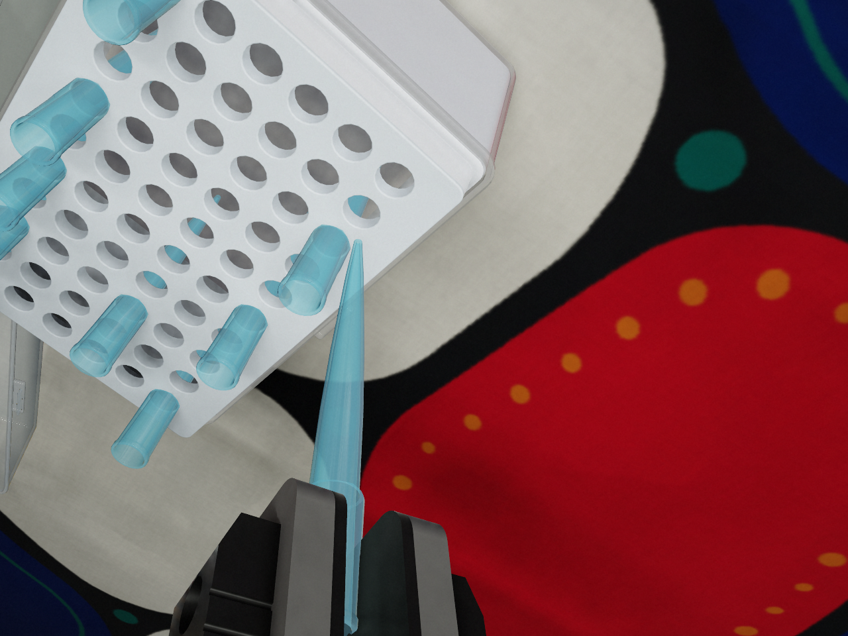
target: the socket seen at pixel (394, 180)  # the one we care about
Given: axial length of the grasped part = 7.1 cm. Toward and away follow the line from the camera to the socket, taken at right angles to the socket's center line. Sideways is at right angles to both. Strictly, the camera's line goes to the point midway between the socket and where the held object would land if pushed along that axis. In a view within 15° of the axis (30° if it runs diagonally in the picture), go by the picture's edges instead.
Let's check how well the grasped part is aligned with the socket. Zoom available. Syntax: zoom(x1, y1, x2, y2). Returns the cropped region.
zoom(220, 80, 520, 380)
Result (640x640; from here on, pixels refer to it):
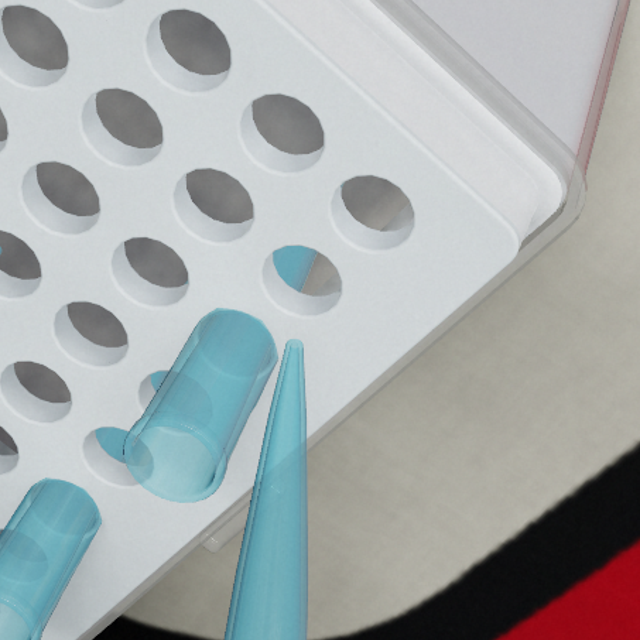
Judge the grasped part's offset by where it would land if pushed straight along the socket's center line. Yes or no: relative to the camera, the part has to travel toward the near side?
Yes
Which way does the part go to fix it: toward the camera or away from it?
Toward the camera, 5 mm.
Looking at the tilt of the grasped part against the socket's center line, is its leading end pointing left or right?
left
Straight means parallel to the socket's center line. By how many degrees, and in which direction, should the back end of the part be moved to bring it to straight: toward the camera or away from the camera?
3.6°, toward the camera
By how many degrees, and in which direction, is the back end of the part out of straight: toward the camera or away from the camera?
3.6°, away from the camera
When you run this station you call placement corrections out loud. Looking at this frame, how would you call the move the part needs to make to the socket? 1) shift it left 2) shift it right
2
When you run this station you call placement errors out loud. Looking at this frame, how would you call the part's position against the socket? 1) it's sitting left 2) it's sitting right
1
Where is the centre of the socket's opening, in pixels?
(371, 214)
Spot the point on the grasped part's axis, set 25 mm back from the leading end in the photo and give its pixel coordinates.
(272, 569)
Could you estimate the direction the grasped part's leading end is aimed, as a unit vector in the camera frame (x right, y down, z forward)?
[0.01, -0.74, 0.67]
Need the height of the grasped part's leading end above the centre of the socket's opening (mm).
15 mm
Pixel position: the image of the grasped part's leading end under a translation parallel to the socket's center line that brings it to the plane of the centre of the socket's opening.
(338, 255)
